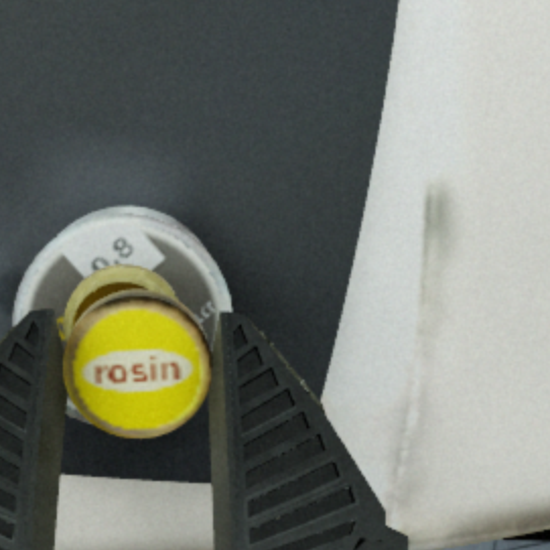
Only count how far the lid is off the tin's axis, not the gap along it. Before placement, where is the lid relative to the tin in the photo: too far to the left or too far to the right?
It's too far to the right.
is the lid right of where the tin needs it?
yes
